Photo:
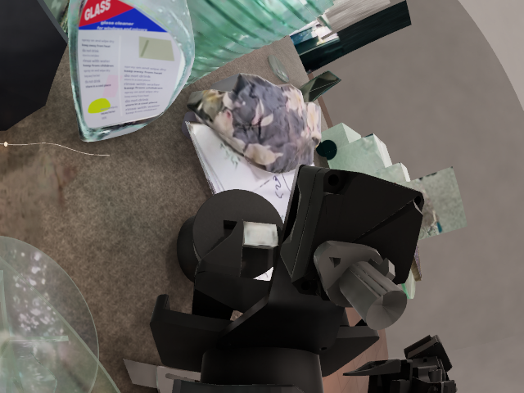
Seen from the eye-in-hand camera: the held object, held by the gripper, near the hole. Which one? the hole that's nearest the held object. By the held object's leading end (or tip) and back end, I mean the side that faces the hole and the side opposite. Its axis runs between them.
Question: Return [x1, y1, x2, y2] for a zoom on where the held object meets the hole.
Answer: [190, 200, 320, 330]
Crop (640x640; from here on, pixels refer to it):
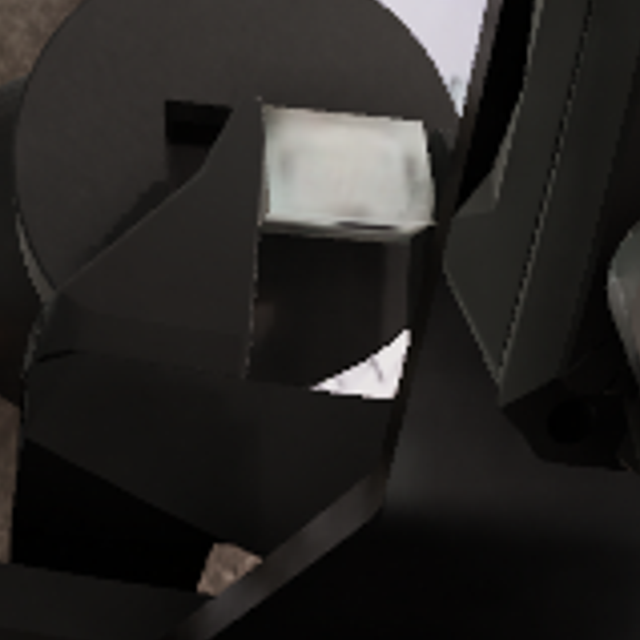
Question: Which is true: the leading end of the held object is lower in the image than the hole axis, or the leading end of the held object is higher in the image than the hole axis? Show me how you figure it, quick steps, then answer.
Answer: Leading end at (328, 190), hole at (246, 158)
Gap along the axis ≈ 7.3 mm
Pushed straight in, it lands at (319, 201)
Its miss has a component of 37.8 px toward the bottom of the picture
Scale that way ≈ 5.84 px/mm
Offset = 37.8 / 5.84 = 6.5 mm
Final answer: Lower
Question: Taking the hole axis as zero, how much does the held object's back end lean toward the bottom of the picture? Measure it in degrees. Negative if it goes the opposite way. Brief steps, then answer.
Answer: Leading end at (328, 190)
10 mm back along its center line: (340, 176)
If it were straight, that would be at (342, 173)
The difference has a component of 2.7 px toward the bottom of the picture
At about 6.33 px/mm, that's 2.7 / 6.33 = 0.4 mm
Its back end leans asin(0.4 / 10) = 2° that way, so its leading end points toward the top of the picture
Final answer: 2
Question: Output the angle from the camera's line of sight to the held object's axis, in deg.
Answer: 16°
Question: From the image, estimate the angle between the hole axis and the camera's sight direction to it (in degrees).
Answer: 18°
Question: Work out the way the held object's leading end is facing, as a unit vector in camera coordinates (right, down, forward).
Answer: [-0.20, 0.37, 0.91]
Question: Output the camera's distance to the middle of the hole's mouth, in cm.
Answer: 20.3 cm
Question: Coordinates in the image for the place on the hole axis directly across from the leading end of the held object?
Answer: (252, 145)
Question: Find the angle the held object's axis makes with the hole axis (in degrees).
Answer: 3°
